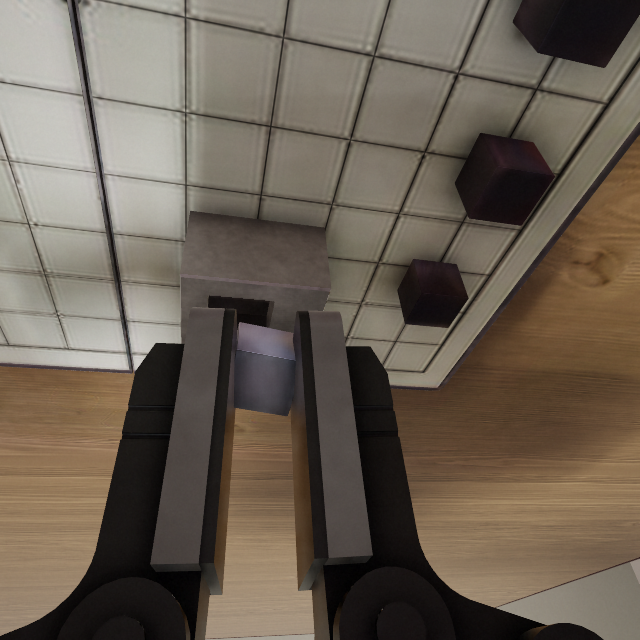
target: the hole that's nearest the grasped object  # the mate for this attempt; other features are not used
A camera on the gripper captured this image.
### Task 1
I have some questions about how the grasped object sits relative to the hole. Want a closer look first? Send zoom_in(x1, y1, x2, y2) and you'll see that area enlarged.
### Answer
zoom_in(160, 260, 380, 480)
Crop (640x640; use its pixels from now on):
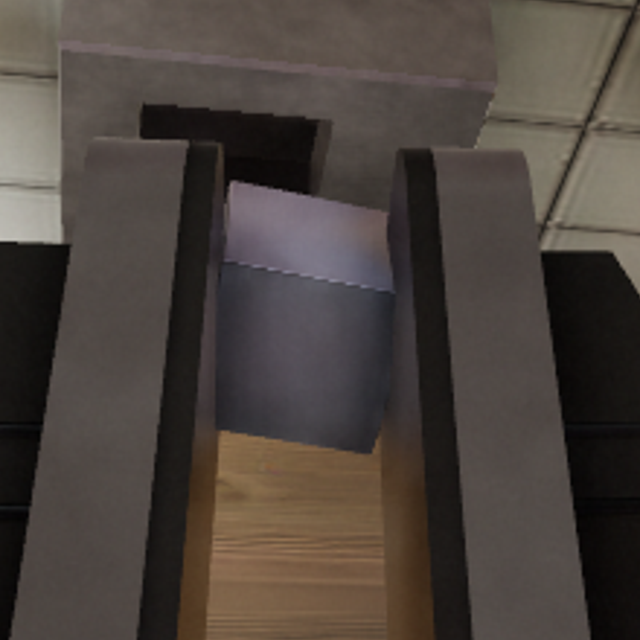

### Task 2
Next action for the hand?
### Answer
Swing the grasped object's rear end 26.7° further from the camera, pivoting on its leading end. Roll it 6.1° anticlockwise, as seen from its rear end. Shift the grasped object 4.7 mm to the left and 1.1 mm nearer to the camera. Then slide it straight in.

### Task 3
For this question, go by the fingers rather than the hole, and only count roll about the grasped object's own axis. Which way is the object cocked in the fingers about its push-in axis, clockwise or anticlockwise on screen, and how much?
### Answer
clockwise, 11.4°

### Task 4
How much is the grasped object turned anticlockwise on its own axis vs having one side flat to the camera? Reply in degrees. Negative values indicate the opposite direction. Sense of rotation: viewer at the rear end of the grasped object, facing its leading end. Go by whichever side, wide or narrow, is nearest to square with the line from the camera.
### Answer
-13.6

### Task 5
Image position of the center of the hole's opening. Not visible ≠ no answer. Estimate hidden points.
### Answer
(229, 171)

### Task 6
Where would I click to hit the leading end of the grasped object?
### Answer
(299, 273)

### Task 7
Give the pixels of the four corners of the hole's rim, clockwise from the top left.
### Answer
(137, 102), (334, 120), (310, 232), (131, 219)

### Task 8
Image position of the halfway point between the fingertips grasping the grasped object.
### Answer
(305, 338)

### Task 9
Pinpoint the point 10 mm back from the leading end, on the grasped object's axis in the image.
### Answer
(300, 356)

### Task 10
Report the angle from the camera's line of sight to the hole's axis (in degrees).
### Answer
50.9°

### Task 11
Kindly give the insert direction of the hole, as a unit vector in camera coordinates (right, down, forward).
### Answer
[-0.07, -0.78, 0.63]

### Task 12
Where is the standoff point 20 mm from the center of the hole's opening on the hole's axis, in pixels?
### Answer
(214, 444)

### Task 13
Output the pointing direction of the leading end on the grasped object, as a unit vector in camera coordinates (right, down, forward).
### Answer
[-0.11, -0.41, 0.90]

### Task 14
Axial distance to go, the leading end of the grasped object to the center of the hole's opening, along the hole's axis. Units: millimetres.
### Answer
7.3 mm

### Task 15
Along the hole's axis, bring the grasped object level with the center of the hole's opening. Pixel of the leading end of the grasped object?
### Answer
(300, 184)
